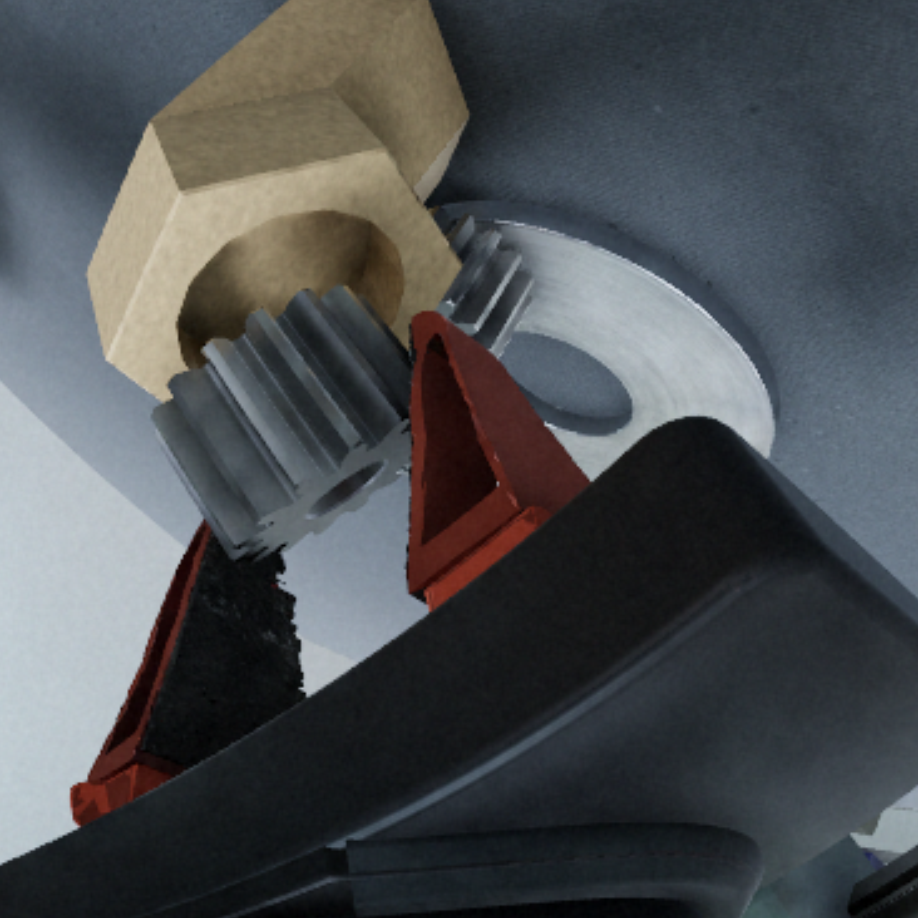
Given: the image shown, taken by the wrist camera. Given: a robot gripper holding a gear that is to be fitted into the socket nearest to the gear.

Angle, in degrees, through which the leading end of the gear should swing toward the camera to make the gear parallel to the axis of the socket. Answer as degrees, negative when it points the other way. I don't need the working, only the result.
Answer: -21
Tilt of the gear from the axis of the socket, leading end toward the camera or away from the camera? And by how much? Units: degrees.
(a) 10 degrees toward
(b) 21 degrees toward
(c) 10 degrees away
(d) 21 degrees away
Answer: b
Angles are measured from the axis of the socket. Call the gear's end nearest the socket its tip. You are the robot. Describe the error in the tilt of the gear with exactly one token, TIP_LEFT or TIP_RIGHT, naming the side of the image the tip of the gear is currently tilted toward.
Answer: TIP_LEFT
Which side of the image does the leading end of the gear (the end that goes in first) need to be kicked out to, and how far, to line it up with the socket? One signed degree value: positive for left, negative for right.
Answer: -8°
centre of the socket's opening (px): (295,313)
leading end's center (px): (261,369)
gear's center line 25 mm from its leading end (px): (346,488)
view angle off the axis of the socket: 44 degrees
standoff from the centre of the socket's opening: 9.4 mm
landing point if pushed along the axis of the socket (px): (244,334)
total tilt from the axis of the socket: 23 degrees
